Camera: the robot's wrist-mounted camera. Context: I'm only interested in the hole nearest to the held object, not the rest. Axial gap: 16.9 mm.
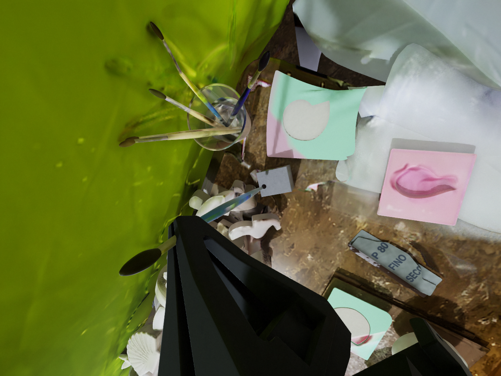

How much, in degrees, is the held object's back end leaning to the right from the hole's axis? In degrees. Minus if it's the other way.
0
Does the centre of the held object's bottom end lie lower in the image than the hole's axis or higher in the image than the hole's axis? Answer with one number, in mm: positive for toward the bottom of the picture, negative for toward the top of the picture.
-0.5
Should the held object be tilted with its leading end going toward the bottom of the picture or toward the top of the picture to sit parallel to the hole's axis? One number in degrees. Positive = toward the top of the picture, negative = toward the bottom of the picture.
+1
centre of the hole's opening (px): [263, 186]
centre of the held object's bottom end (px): [261, 188]
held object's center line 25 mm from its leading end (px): [256, 191]
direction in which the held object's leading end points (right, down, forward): [0.27, -0.13, 0.95]
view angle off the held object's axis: 15°
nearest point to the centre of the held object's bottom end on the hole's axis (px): [261, 188]
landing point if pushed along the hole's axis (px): [264, 186]
